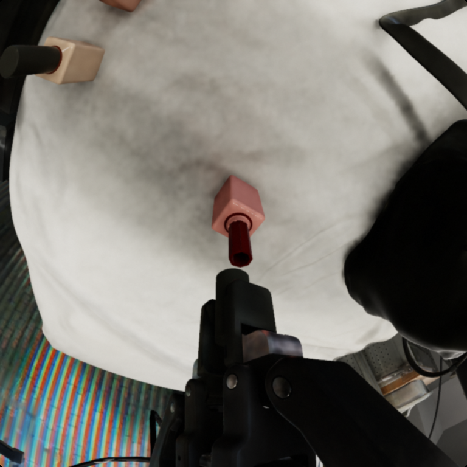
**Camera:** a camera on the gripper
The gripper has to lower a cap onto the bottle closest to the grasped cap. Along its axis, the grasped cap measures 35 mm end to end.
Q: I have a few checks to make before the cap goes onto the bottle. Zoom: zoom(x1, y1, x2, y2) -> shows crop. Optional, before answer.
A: zoom(190, 210, 290, 310)
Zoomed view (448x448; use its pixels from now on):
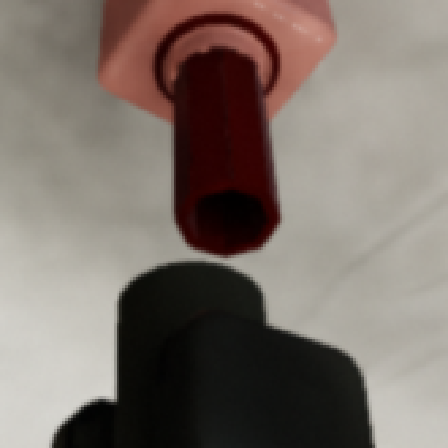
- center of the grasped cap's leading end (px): x=191, y=306
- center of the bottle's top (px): x=227, y=220
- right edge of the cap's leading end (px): x=264, y=302
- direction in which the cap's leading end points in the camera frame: [-0.03, -0.66, 0.75]
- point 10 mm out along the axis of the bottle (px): x=232, y=280
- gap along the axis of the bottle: 10 mm
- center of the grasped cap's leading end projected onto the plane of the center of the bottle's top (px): x=189, y=245

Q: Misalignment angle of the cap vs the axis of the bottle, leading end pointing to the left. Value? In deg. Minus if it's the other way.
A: 0

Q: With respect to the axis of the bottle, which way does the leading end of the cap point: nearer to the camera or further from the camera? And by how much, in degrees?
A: 5° nearer

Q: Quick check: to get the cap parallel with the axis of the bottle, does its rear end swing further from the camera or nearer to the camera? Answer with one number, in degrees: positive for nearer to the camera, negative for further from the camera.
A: 5

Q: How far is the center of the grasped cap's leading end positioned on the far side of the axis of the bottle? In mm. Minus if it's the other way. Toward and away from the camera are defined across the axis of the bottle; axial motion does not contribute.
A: 4

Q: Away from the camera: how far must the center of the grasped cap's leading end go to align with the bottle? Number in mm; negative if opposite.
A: -4

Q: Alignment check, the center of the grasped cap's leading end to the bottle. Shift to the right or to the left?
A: right

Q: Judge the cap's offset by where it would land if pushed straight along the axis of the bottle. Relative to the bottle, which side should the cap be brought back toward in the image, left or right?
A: Right
